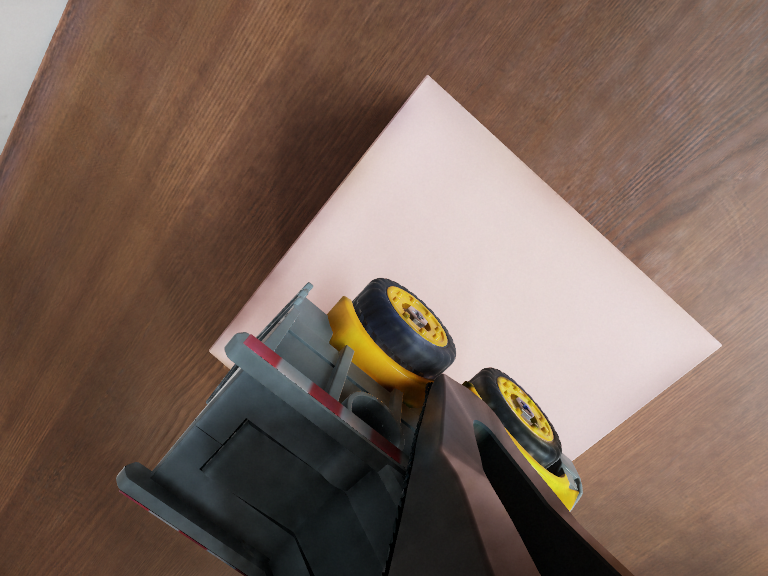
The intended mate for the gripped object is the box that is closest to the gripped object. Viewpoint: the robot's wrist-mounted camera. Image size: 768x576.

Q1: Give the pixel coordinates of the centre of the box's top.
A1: (439, 348)
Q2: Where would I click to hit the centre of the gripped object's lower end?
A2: (403, 398)
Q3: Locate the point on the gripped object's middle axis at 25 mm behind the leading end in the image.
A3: (398, 448)
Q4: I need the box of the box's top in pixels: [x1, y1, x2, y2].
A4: [206, 72, 724, 557]
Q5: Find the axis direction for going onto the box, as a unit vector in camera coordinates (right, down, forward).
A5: [0.17, -0.26, 0.95]
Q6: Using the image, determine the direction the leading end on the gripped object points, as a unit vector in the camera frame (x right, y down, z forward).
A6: [0.09, -0.34, 0.94]
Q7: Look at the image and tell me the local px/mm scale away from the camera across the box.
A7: 1.8
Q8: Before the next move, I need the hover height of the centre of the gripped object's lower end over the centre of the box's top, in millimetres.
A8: 79
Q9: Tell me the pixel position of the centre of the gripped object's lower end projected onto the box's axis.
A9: (426, 439)
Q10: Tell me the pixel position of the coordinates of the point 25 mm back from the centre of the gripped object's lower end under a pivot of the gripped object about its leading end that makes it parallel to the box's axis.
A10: (391, 441)
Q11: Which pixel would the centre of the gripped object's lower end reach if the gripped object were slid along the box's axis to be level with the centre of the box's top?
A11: (423, 320)
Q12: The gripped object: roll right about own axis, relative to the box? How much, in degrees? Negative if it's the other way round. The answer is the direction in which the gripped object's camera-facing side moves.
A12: 1
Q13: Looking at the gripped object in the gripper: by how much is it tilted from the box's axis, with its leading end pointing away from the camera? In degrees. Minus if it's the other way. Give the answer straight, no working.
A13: -4
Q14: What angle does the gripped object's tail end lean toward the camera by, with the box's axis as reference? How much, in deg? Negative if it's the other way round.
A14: -4
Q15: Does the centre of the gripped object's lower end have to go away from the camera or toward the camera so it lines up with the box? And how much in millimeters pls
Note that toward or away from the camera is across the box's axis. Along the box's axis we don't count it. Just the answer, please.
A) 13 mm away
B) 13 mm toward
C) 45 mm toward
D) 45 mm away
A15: A
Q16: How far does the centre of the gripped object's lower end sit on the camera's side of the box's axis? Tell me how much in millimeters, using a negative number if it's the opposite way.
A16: 13
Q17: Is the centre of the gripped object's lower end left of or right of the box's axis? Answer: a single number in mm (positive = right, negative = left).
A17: -10
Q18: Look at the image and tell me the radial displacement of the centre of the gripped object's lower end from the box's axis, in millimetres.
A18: 17
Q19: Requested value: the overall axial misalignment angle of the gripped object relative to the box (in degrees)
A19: 6
